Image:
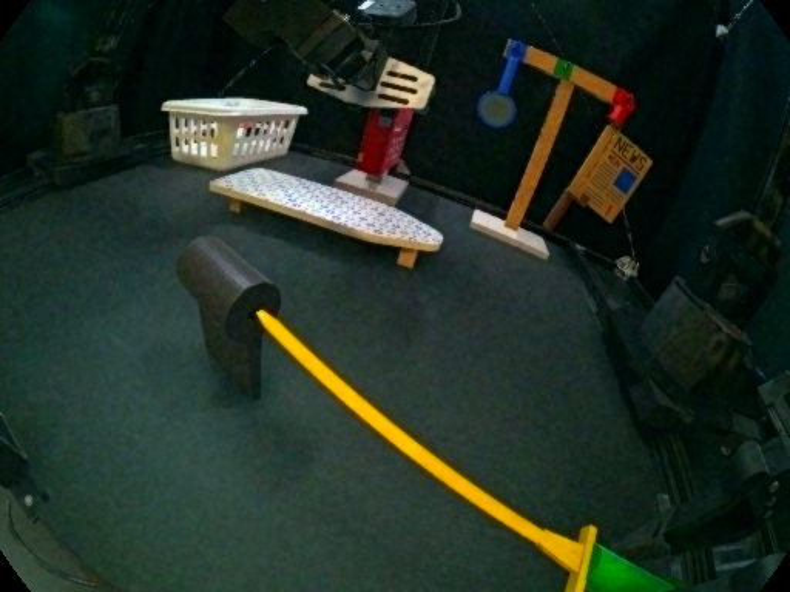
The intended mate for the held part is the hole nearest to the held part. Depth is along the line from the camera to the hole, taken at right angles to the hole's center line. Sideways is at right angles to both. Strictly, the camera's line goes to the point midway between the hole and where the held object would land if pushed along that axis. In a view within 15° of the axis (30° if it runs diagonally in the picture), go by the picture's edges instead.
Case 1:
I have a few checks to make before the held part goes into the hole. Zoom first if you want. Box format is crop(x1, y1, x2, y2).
crop(170, 220, 330, 380)
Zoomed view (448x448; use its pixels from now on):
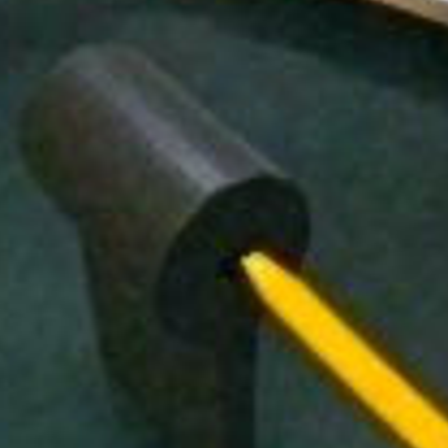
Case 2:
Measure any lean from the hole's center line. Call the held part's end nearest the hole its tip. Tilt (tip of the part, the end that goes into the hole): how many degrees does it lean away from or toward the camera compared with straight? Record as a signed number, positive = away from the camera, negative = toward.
-7.7°
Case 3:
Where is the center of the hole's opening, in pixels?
(236, 263)
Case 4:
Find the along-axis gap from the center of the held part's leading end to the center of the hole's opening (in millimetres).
8
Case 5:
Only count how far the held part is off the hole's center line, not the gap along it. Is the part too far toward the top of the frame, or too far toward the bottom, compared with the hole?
Too far toward the top
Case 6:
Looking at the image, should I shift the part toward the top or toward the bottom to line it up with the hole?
Shift it toward the bottom of the image.
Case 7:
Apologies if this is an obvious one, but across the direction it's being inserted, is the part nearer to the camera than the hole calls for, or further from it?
nearer
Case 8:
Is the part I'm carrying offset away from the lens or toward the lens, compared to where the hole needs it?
It's offset toward the lens.
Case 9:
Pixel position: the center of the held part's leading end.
(248, 255)
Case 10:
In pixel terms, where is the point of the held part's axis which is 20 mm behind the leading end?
(337, 345)
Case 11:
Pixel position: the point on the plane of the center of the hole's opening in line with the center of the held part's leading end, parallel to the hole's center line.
(218, 228)
